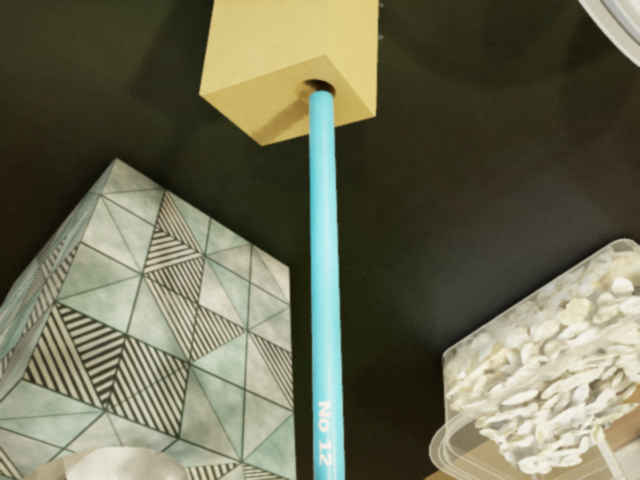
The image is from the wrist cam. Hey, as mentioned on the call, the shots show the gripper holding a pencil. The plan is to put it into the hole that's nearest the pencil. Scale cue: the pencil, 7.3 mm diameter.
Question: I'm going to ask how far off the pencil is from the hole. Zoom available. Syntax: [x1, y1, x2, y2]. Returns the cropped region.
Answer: [260, 40, 400, 180]
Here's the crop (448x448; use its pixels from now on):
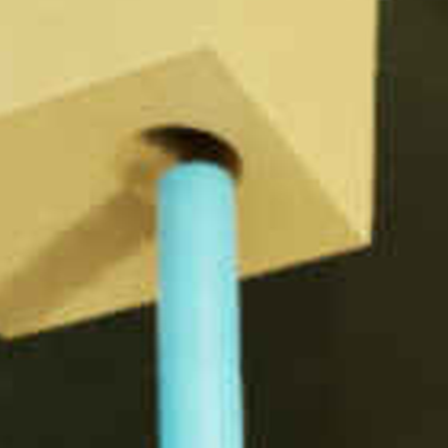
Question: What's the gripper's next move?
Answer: Swing the pencil's tail end 4° left, pivoting on its leading end. Then push it straight in.
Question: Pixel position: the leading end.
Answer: x=195, y=180
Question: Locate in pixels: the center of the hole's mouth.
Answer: x=177, y=167
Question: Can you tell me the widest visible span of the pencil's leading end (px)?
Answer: 78
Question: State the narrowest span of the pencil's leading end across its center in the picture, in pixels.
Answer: 46
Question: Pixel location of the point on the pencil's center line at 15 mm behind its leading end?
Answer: x=198, y=320
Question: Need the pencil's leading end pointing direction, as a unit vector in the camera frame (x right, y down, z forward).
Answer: [-0.02, -0.94, 0.34]
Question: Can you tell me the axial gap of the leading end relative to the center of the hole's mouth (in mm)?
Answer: 1
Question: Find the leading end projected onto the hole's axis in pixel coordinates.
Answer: x=176, y=180
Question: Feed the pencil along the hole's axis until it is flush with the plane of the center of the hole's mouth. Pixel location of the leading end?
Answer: x=196, y=167
